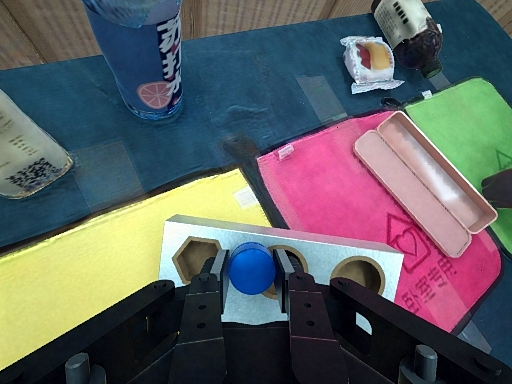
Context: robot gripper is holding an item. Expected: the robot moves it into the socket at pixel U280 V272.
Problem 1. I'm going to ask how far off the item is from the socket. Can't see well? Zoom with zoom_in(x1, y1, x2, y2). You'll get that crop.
zoom_in(160, 160, 330, 330)
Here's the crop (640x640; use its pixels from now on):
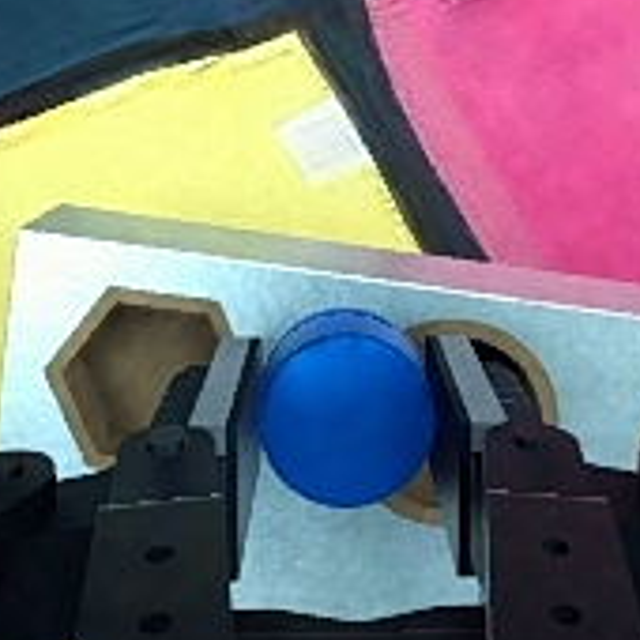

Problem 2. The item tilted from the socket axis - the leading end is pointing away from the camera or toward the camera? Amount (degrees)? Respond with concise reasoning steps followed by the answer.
If it were straight, the item would be seen about 23° from end-on
It's seen about 19° from end-on
Its tail end leans 23 - 19 = 4° toward the camera, so its leading end points away from the camera
Answer: 4° away

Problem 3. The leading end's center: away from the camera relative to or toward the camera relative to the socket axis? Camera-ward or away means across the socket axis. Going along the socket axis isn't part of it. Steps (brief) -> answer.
Leading end at (344, 388), socket at (451, 424)
Gap along the axis ≈ 4.9 mm
Pushed straight in, it lands at (344, 377)
Its miss has a component of 62.9 px toward the camera
Scale that way ≈ 5.11 px/mm
Offset = 62.9 / 5.11 = 12.3 mm
Answer: toward

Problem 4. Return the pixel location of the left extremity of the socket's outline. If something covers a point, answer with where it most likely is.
(361, 438)

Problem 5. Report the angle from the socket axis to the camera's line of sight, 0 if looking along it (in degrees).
26

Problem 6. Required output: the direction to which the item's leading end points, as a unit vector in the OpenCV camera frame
[-0.03, -0.02, 1.00]

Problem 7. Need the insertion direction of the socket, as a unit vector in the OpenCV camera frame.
[-0.02, -0.10, 0.99]
